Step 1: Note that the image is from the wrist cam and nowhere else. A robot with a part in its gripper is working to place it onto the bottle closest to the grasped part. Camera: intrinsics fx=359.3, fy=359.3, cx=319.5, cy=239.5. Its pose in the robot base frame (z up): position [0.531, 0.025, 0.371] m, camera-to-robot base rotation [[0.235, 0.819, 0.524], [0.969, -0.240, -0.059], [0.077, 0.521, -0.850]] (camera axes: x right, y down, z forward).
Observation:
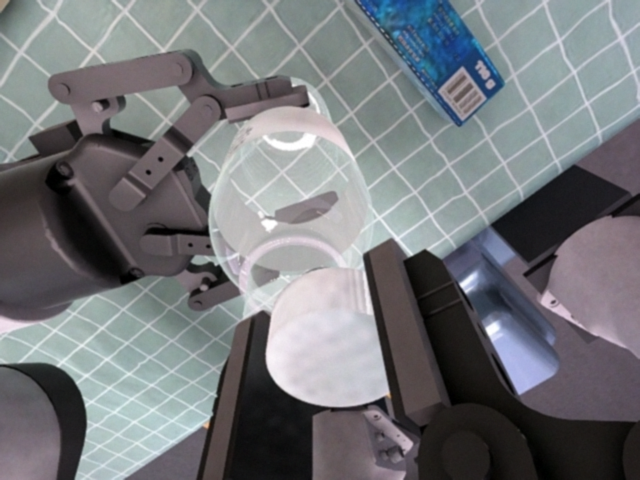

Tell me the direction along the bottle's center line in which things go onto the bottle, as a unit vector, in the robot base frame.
[0.00, 0.00, -1.00]
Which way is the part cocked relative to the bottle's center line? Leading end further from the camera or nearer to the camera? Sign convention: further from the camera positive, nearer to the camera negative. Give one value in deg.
-1
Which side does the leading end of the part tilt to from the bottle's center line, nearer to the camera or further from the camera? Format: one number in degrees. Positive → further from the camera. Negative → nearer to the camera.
-1
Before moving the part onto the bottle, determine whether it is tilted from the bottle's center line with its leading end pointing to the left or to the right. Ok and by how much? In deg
5 deg right
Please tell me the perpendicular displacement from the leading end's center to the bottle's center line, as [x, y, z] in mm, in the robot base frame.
[0.9, -10.0, 0.0]
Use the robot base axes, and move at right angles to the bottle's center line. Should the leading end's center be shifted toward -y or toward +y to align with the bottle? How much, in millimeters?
10.0 mm -y
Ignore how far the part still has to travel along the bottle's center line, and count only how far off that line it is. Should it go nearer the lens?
No
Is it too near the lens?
Yes
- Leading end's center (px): (336, 317)
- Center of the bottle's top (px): (296, 317)
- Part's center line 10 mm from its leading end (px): (337, 352)
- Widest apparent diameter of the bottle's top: 106 px
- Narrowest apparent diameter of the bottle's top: 78 px
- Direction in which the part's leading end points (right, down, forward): [0.02, -0.55, 0.84]
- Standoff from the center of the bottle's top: 4.2 mm
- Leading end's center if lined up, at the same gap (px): (296, 329)
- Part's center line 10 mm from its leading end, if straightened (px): (342, 351)
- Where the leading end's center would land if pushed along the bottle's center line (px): (334, 305)
